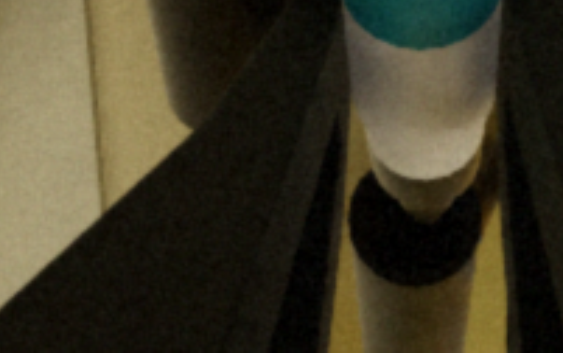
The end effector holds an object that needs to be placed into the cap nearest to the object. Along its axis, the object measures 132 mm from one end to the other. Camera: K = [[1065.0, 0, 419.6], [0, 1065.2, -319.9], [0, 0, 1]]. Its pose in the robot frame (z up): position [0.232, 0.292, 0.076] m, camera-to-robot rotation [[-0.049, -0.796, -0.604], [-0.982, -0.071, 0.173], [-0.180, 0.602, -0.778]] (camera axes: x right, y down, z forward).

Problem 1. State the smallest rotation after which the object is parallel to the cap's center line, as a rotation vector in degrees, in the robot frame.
[0, 4, 0]
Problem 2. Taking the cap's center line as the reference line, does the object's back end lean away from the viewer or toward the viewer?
toward
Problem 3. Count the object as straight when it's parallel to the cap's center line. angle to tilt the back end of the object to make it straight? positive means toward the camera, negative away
-4.3°
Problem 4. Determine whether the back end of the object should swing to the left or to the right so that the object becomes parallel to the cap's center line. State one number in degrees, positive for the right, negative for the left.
1.2
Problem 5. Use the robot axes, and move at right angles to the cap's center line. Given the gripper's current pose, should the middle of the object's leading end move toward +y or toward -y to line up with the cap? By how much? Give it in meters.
0.0016 m +y
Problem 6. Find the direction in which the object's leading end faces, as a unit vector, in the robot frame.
[-1.00, 0.05, -0.08]
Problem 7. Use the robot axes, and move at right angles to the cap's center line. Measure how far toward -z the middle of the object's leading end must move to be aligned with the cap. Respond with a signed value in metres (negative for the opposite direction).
0.0002
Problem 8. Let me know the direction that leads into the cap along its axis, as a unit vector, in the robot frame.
[-1.00, 0.06, 0.00]
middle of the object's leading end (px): (426, 215)
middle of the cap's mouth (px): (415, 215)
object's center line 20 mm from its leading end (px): (425, 146)
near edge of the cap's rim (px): (413, 273)
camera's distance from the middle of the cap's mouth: 15.7 cm
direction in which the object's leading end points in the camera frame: [0.01, 0.74, 0.67]
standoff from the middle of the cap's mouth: 0.0012 m
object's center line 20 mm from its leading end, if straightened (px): (428, 134)
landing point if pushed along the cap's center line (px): (426, 219)
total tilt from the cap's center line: 4.4°
